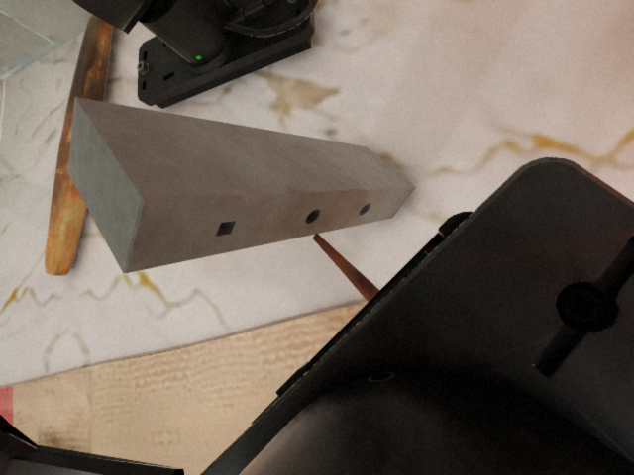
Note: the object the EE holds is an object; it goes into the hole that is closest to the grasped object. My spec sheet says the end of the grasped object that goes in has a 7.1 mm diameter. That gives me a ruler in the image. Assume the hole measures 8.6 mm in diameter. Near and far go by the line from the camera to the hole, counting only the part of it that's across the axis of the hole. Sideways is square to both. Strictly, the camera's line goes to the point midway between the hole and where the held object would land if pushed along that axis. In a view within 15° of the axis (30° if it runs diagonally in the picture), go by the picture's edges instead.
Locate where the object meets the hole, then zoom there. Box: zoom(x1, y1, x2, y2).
zoom(270, 180, 370, 280)
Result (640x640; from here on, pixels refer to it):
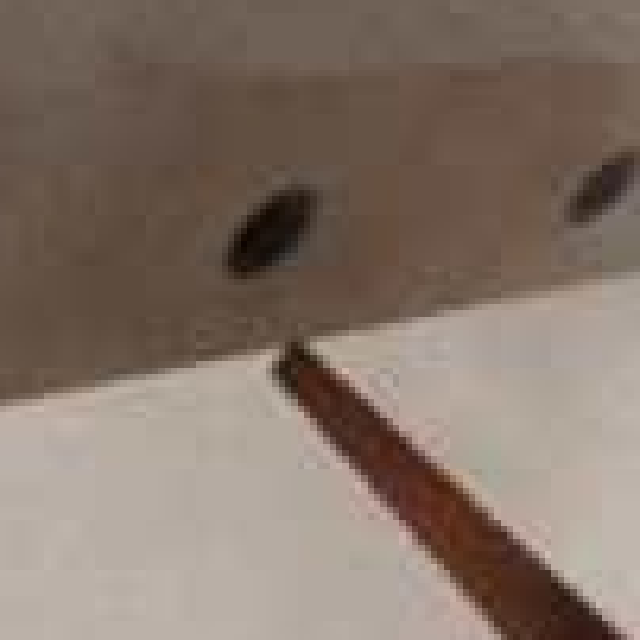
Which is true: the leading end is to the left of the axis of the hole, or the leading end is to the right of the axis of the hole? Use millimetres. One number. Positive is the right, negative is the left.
-5.4
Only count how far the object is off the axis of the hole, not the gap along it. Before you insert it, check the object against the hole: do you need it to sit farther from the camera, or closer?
Closer
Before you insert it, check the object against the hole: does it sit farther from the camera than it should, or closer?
Farther
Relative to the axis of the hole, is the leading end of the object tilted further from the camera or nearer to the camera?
Nearer
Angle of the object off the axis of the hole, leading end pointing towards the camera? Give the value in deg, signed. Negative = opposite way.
9.9
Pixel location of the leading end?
(281,353)
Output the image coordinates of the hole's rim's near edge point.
(254,212)
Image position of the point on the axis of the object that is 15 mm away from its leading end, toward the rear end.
(426,502)
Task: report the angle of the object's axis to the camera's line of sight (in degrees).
76.8
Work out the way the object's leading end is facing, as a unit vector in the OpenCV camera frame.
[-0.68, -0.70, 0.22]
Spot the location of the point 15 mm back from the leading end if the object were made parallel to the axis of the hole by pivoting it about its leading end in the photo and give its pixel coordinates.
(417,499)
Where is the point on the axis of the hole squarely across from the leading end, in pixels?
(320,283)
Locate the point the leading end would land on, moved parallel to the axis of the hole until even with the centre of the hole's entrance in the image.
(235,304)
